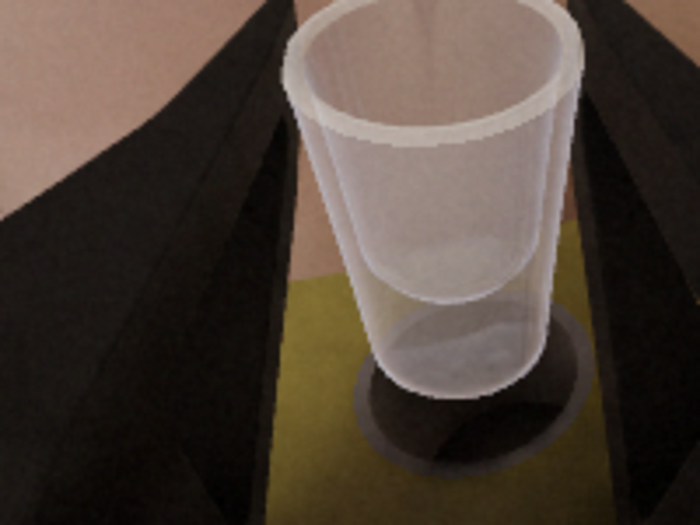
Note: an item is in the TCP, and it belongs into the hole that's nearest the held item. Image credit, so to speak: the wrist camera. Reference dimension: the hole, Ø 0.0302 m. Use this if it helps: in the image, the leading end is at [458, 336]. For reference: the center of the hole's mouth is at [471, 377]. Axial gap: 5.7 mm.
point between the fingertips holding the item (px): [431, 26]
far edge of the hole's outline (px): [441, 309]
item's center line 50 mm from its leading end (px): [432, 51]
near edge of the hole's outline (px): [507, 454]
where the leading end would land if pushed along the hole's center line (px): [468, 358]
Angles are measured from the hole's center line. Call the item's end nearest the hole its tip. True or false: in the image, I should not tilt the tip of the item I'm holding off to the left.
True
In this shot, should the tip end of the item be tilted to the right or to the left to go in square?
It should be tilted to the right.
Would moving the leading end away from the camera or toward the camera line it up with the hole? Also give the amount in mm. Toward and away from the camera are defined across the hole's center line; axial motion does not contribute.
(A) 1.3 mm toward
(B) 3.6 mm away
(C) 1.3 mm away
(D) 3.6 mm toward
D
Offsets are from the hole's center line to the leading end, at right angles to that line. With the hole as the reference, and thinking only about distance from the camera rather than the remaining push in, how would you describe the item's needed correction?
Closer to the camera
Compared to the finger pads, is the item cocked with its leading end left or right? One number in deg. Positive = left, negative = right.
-3.9
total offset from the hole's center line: 3.7 mm
